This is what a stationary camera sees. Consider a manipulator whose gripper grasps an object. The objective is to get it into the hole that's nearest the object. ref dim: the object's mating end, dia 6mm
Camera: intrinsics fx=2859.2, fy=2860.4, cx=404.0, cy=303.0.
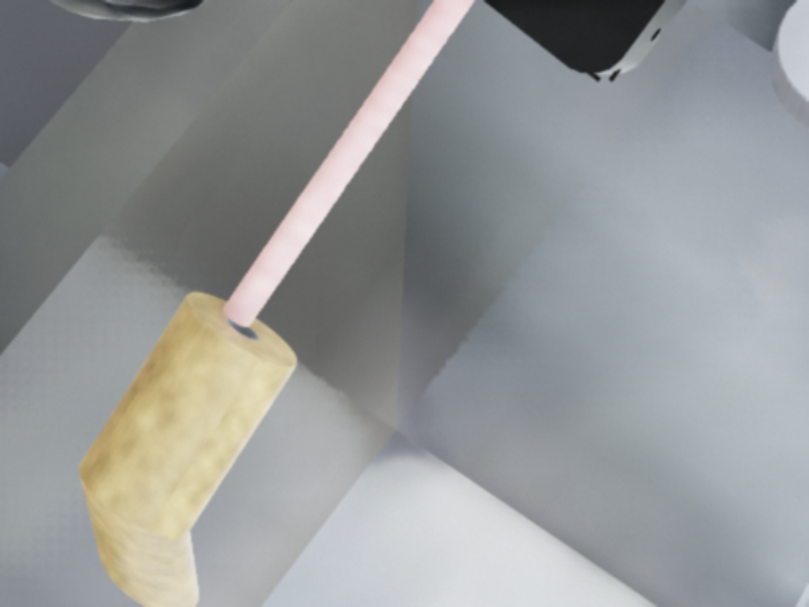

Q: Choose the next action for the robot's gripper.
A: Swing the object's rear end 5.2° away from the camera, pivoting on its leading end. Shift the object 2.2 mm right and 2.4 mm towards the camera. Then slide it straight in.
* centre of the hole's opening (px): (242, 329)
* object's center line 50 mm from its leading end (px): (383, 103)
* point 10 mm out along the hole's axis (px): (270, 285)
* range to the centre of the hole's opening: 53.1 cm
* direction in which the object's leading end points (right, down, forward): [-0.55, 0.77, 0.31]
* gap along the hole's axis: 0.6 mm
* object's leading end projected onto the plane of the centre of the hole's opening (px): (234, 319)
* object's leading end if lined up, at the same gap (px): (244, 326)
